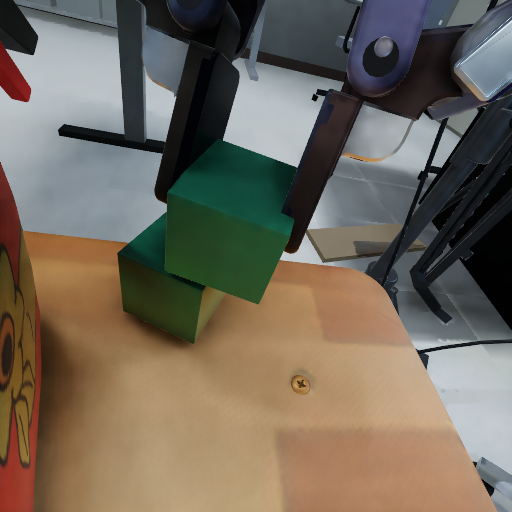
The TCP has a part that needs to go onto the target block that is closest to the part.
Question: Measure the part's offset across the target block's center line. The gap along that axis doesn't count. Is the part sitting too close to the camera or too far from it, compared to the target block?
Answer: Too close

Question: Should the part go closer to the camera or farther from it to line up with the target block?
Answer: Farther

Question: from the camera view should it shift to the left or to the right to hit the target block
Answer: to the left

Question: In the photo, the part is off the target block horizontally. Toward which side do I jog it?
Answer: The left side

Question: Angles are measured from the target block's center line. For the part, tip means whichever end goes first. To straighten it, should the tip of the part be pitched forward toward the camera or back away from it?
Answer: The tip should be pitched forward toward the camera.

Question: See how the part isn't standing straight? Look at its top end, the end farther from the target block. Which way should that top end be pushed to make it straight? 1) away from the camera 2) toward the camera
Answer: 1

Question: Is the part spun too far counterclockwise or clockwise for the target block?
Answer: Counterclockwise

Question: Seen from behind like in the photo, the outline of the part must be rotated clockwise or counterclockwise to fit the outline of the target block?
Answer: clockwise

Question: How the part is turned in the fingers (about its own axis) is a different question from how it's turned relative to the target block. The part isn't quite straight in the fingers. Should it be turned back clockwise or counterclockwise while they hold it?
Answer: It should be turned back clockwise, 6 degrees.

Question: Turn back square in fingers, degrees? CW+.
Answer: +6°

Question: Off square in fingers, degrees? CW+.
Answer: -6°
